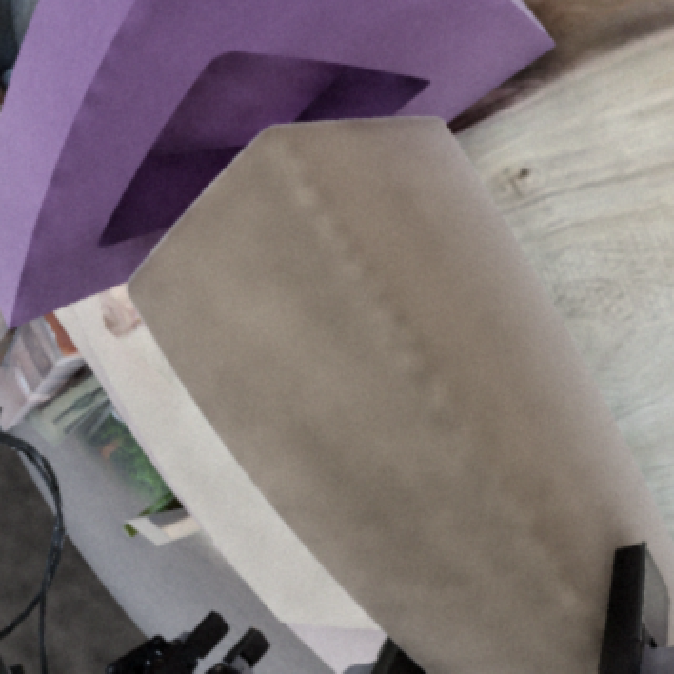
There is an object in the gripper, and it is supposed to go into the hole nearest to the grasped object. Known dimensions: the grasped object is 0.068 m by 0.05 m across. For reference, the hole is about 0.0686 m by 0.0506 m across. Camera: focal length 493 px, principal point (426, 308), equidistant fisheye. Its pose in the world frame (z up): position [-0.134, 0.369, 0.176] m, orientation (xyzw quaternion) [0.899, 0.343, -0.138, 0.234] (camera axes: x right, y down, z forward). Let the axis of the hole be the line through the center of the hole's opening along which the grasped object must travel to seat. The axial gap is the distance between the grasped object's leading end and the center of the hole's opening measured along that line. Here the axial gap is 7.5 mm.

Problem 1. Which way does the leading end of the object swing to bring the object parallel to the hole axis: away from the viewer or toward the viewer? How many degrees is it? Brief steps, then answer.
Leading end at (294, 181)
50 mm back along its center line: (419, 380)
If it were straight, that would be at (421, 384)
The difference has a component of 3.3 px away from the viewer
At about 0.87 px/mm, that's 3.3 / 0.87 = 3.8 mm
Its tail end leans asin(3.8 / 50) = 4° that way, so its leading end points toward the viewer
Answer: 4 degrees away

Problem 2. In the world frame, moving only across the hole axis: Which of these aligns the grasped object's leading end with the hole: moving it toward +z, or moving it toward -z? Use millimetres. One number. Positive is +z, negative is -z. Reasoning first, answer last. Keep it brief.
Move to the right ≈ 0.6 mm, along [0.24, 0.77, -0.59]
Move away from the viewer ≈ -2.9 mm, along [-0.17, -0.57, -0.81]
z: 0.6 × -0.59 + -2.9 × -0.81 = 2.0 mm
Answer: 2.0

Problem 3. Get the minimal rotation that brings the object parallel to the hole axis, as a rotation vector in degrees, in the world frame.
[-1, -3, 2]

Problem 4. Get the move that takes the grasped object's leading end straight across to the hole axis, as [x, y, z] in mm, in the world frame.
[0.6, 2.1, 2.0]

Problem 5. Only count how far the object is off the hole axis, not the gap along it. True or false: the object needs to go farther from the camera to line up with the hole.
False

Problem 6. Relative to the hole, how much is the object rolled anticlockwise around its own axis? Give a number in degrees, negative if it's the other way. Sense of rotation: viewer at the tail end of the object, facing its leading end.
-2

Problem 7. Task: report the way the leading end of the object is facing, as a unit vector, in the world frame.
[-0.94, 0.33, 0.06]

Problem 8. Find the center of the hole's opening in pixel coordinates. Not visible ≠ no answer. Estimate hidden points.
(276, 148)

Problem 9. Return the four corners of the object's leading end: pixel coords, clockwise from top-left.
(266, 118), (439, 112), (306, 210), (119, 285)

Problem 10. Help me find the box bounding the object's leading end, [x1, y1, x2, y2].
[119, 112, 439, 285]

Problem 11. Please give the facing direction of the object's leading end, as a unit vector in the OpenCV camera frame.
[-0.53, -0.84, -0.14]

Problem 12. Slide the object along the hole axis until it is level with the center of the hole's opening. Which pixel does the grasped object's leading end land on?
(277, 153)
